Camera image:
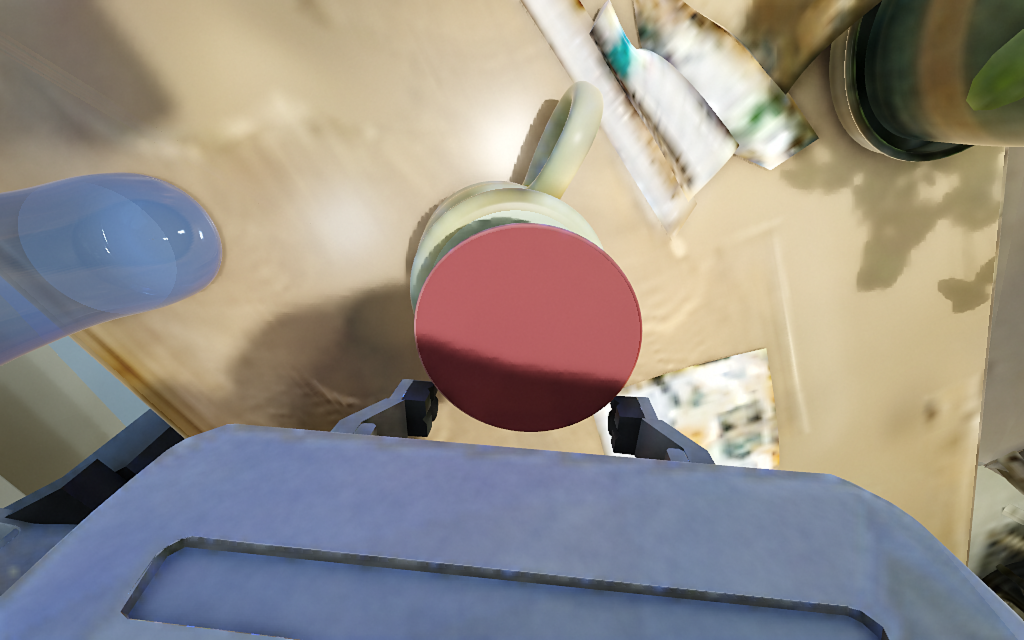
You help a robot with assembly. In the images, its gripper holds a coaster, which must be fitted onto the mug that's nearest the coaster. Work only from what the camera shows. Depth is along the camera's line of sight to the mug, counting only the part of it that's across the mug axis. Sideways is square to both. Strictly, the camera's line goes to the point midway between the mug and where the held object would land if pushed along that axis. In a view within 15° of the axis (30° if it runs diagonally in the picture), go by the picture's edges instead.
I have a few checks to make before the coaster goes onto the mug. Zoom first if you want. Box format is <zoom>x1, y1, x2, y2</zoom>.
<zoom>280, 40, 690, 450</zoom>
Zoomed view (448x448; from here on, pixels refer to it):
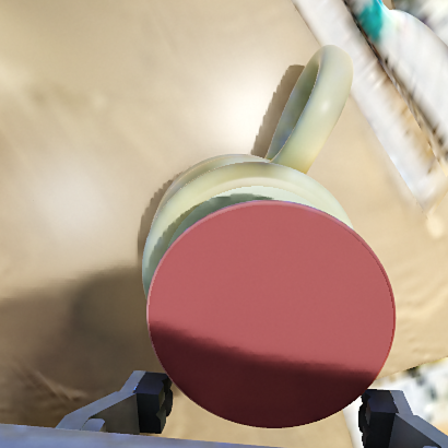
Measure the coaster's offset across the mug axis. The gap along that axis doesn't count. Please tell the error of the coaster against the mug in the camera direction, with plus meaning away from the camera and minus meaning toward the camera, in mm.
+4 mm
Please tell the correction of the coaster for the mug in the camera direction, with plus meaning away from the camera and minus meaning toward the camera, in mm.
-4 mm
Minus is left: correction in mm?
2 mm
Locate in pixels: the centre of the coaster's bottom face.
(268, 323)
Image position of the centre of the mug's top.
(255, 281)
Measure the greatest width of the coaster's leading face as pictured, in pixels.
245
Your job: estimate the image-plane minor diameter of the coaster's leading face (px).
222
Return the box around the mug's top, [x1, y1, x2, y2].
[147, 170, 357, 372]
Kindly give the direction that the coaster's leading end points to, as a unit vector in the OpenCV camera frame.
[0.08, -0.38, 0.92]
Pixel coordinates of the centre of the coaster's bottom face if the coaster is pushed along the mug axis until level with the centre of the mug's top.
(255, 290)
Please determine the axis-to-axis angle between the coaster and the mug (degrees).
12
